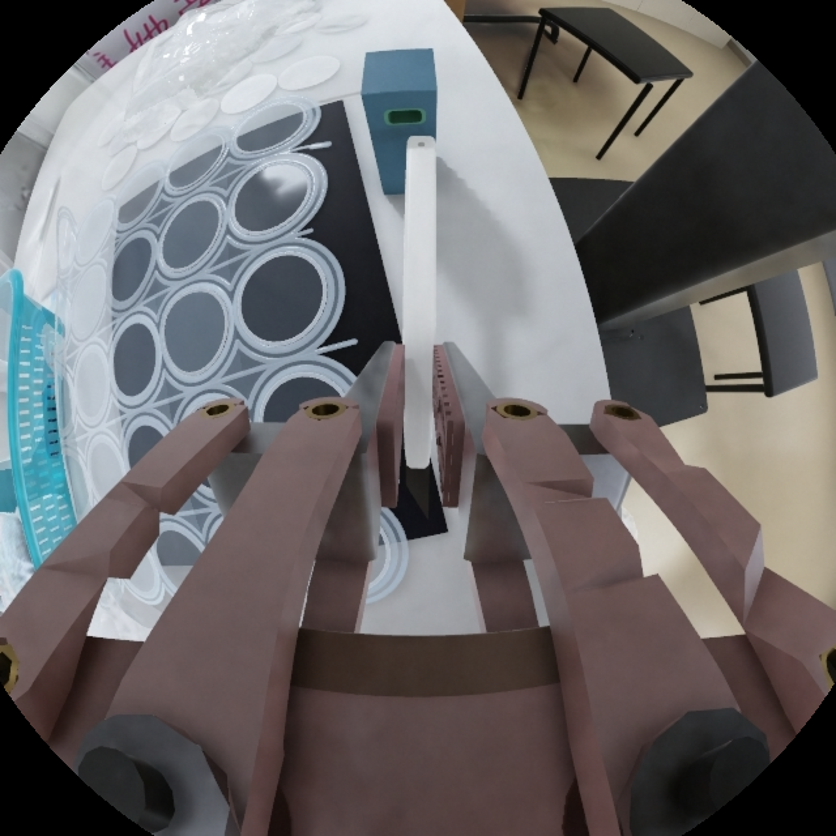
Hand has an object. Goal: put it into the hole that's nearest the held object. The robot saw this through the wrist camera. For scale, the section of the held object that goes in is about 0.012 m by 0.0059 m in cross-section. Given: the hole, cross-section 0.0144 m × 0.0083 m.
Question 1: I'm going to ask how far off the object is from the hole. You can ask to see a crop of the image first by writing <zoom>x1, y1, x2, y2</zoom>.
<zoom>350, 80, 500, 230</zoom>
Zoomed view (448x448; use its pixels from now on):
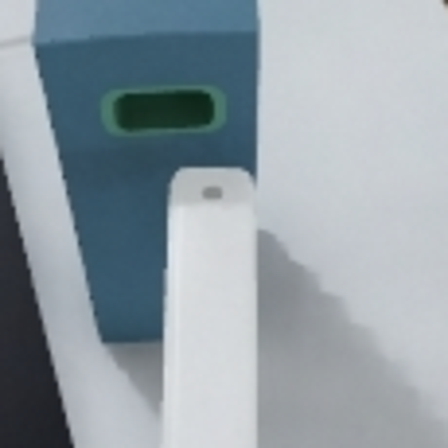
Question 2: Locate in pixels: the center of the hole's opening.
x=163, y=110
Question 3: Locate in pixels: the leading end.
x=212, y=174
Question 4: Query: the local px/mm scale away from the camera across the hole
4.5
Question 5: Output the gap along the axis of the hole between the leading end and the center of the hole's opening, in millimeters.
9
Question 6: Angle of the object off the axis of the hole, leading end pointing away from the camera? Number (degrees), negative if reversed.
1
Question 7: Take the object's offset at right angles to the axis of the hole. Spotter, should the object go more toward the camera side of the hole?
Yes
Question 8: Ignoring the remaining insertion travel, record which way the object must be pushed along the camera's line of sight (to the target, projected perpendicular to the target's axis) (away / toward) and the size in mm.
Toward, 6 mm
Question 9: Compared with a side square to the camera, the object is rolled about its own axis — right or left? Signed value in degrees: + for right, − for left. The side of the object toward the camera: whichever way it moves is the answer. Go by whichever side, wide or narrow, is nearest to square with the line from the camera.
0
